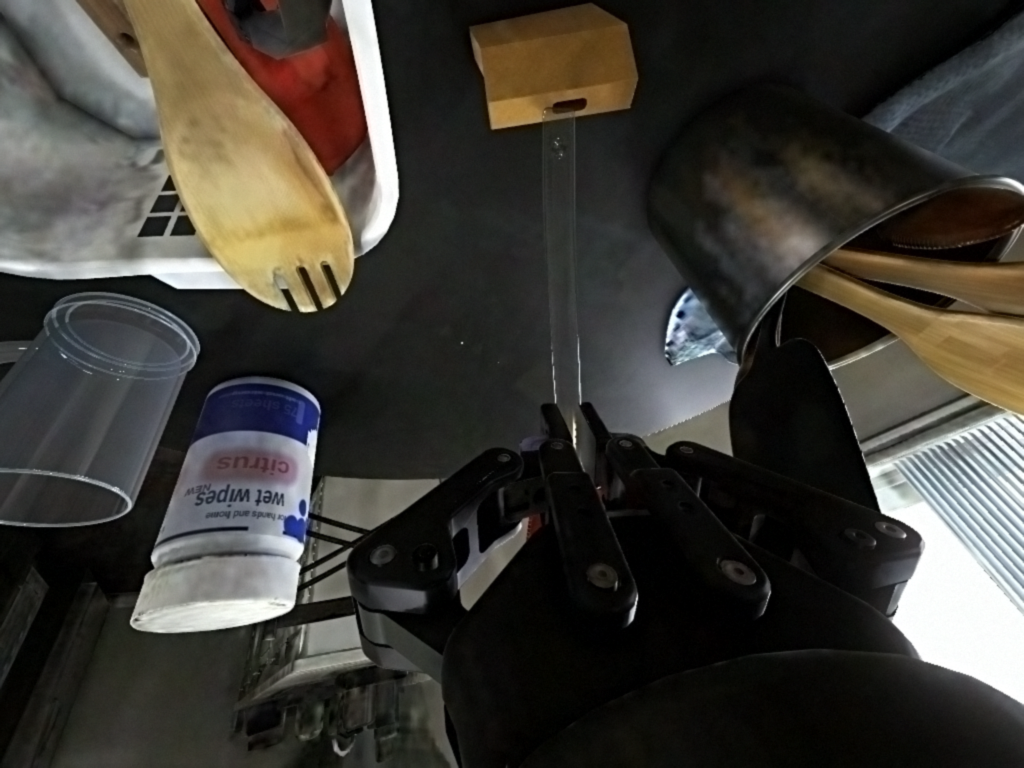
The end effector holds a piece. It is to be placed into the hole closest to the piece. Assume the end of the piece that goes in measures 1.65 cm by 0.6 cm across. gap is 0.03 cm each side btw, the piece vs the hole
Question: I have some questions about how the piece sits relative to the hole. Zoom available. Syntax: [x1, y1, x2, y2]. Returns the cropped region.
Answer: [480, 50, 620, 190]
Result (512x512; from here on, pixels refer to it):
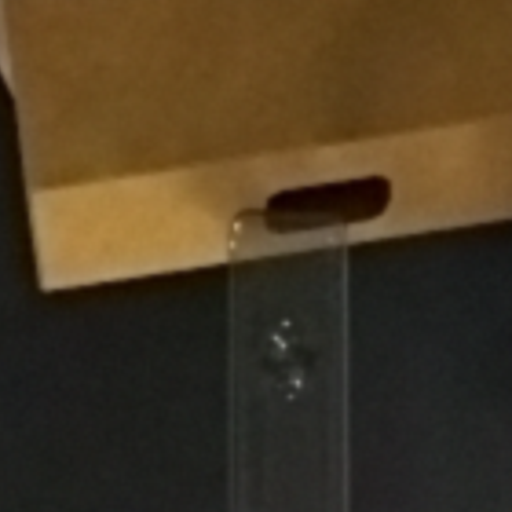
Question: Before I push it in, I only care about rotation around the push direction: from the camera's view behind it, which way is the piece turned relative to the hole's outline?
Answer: Clockwise
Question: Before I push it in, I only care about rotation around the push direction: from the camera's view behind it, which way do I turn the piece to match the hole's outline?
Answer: Counterclockwise
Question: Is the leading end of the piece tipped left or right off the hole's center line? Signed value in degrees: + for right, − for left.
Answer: 7.2
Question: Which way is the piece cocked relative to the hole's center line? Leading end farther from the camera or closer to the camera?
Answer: closer
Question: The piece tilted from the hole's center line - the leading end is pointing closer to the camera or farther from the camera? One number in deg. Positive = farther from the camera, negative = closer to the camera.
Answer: -2.4
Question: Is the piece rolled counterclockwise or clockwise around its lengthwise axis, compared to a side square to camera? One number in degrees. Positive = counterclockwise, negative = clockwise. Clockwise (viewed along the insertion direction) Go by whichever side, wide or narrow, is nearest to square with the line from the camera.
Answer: -11.9
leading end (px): (288, 222)
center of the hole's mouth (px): (326, 205)
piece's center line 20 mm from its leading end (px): (290, 360)
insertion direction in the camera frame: [-0.12, -0.98, 0.18]
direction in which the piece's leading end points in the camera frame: [-0.01, -0.99, 0.10]
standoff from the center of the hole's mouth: 0.15 cm
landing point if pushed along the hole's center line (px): (286, 212)
